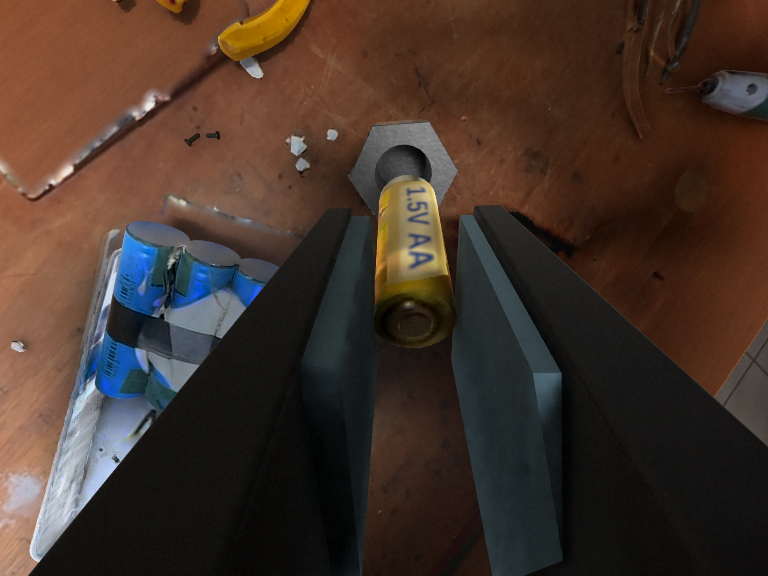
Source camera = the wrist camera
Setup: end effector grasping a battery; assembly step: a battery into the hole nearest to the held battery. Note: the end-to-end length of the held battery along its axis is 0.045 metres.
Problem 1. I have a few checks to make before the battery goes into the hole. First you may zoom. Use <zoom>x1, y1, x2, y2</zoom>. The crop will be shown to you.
<zoom>290, 140, 520, 370</zoom>
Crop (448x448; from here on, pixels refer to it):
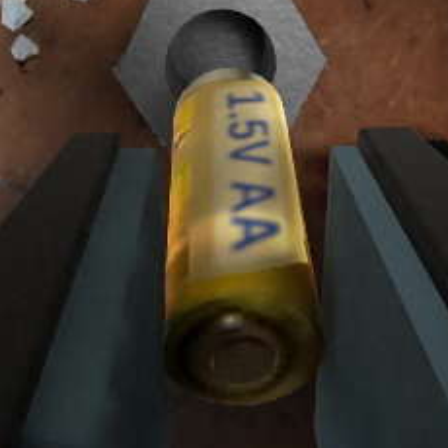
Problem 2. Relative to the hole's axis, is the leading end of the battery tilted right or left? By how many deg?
0°
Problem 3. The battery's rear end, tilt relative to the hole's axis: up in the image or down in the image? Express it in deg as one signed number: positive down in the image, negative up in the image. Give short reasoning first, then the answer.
Leading end at [228, 117]
30 mm back along its center line: [237, 256]
If it were straight, that would be at [238, 181]
The difference has a component of 78.6 px down in the image
At about 9.71 px/mm, that's 78.6 / 9.71 = 8.1 mm
Its rear end leans asin(8.1 / 30) = 16° that way, so its leading end points up in the image
=> 16
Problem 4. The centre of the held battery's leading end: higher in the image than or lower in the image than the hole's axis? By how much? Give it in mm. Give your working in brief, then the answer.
Leading end at [228, 117], hole at [220, 68]
Gap along the axis ≈ 33.3 mm
Pushed straight in, it lands at [223, 77]
Its miss has a component of 9.8 px down in the image
Scale that way ≈ 6.06 px/mm
Offset = 9.8 / 6.06 = 1.6 mm
=> Lower, 1.6 mm
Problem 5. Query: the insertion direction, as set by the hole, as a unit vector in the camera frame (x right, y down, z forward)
[0.02, -0.40, 0.91]
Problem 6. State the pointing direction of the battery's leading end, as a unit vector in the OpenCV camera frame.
[0.02, -0.64, 0.77]
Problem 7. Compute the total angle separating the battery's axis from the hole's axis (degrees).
16°
